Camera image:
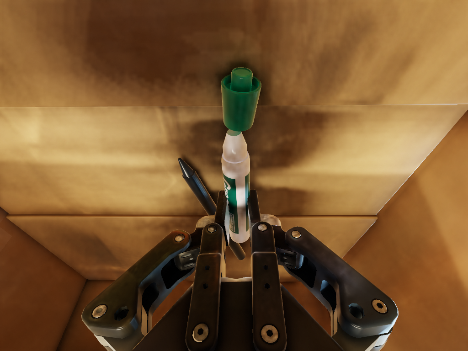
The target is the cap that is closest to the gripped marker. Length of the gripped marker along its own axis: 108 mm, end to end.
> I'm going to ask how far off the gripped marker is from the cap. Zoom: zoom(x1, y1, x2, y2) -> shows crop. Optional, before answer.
zoom(170, 110, 280, 220)
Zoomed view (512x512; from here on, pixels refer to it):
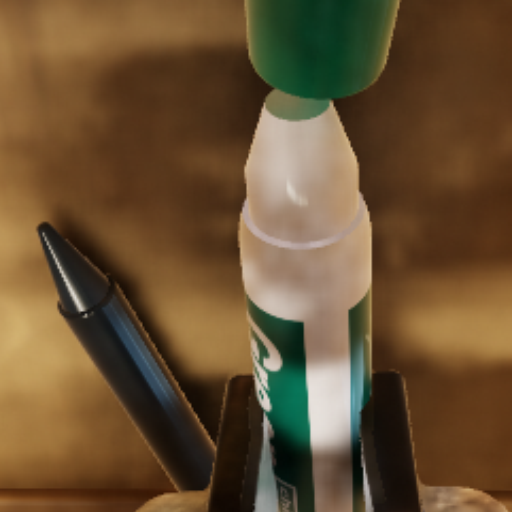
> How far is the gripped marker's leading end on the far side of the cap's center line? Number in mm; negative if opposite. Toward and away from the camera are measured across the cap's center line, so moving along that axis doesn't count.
-2
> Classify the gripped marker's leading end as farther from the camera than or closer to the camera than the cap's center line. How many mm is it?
Closer, 2 mm
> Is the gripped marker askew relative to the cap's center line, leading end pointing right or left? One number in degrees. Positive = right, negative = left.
-6
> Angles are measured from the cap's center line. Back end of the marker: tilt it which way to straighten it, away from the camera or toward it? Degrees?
Away from the camera, 5°
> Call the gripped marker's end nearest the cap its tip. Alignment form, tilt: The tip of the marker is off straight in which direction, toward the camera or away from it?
The tip is off straight by 5° away from the camera.
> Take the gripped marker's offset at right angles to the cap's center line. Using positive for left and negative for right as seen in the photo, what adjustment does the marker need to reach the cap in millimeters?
-2 mm
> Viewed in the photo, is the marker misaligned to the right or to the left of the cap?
Left
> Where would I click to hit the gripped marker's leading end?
(297, 101)
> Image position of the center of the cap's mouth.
(317, 56)
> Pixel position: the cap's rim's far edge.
(319, 19)
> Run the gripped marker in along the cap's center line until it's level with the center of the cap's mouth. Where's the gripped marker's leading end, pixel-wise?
(299, 64)
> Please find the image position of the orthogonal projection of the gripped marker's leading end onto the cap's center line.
(314, 93)
